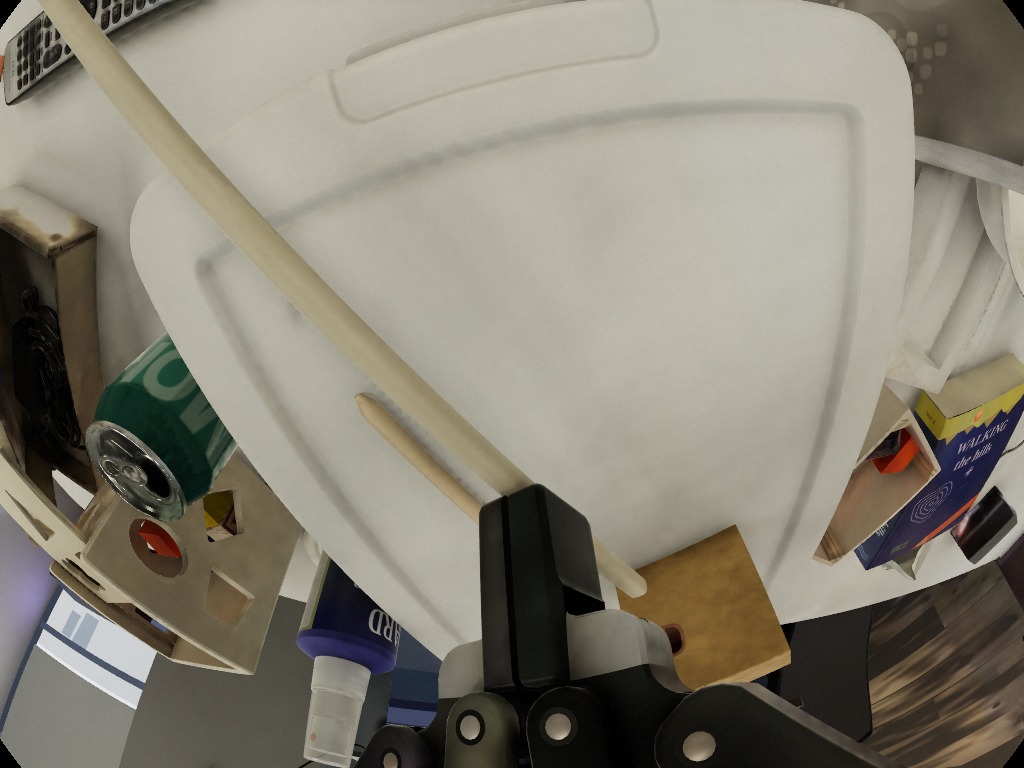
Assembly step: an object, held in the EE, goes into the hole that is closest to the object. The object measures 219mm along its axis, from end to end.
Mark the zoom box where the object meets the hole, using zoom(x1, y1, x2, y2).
zoom(570, 550, 710, 690)
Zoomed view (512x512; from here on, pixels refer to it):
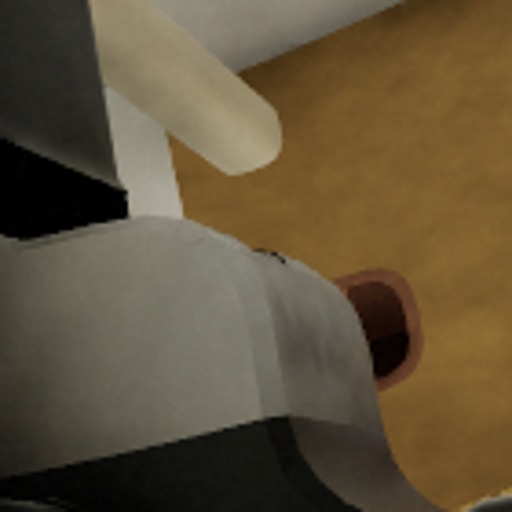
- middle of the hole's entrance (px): [354, 335]
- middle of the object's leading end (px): [248, 139]
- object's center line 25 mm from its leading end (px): [121, 37]
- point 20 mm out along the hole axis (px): [295, 280]
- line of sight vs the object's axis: 29°
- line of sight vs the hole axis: 21°
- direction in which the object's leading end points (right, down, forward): [0.58, 0.64, 0.50]
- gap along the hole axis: 29.1 mm
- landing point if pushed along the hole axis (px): [339, 240]
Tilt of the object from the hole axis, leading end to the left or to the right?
right
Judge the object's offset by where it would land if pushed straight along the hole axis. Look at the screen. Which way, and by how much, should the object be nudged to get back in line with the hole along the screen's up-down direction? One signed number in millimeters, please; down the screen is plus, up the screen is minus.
+10.4 mm
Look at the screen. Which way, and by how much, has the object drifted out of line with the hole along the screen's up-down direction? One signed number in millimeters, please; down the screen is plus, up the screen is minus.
-10.4 mm
